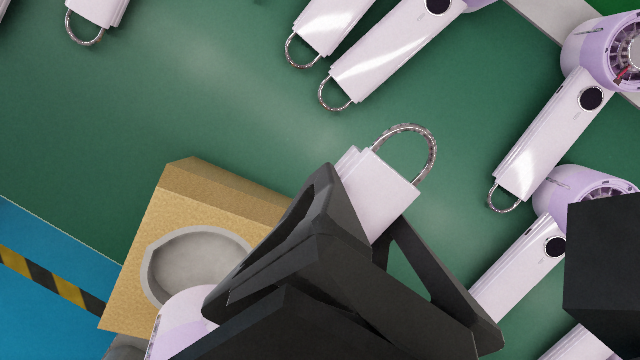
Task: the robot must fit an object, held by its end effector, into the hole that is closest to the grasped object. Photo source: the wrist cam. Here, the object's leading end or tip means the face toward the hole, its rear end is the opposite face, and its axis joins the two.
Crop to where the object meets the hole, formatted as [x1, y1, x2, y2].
[100, 120, 340, 360]
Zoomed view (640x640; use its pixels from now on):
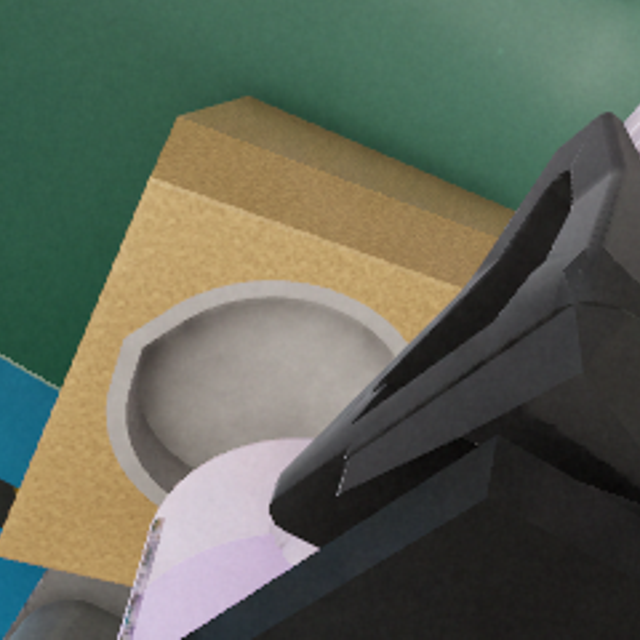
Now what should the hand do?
Move the object 8.6 mm to the left and 10.0 mm toward the viewer. Then guide it straight in.
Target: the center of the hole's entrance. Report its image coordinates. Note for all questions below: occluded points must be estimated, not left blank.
[271, 415]
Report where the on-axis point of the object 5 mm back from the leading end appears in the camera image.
[294, 563]
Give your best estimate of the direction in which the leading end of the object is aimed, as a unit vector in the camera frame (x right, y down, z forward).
[-0.17, -0.40, 0.90]
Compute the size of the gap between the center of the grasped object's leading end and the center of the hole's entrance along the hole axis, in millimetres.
34.8
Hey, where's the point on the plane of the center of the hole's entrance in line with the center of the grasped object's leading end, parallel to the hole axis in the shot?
[303, 449]
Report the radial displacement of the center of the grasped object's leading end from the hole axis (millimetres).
13.2
